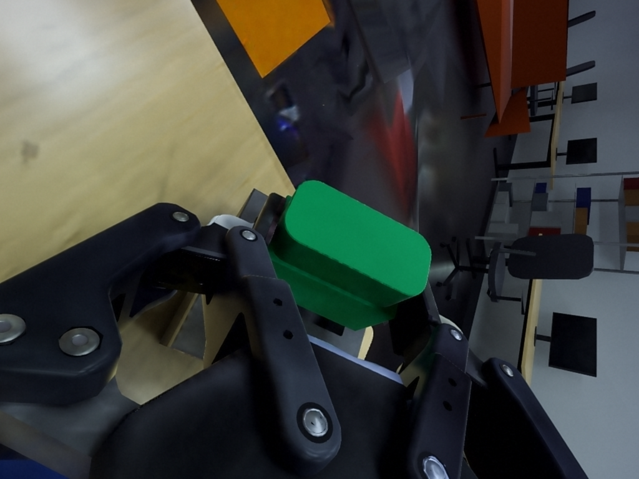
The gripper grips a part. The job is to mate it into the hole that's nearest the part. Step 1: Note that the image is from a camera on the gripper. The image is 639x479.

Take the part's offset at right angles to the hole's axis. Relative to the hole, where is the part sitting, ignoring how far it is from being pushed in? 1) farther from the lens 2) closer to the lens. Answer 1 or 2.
1
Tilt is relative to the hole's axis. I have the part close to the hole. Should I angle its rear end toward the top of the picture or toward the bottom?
Bottom
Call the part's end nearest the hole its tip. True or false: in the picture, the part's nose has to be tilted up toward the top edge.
True
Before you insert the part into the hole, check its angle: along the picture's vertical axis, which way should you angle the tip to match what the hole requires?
Up
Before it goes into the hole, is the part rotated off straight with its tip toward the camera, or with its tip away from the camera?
It's rotated with its tip away from the camera.
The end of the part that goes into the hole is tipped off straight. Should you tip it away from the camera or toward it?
toward
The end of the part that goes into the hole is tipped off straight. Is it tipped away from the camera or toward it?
away
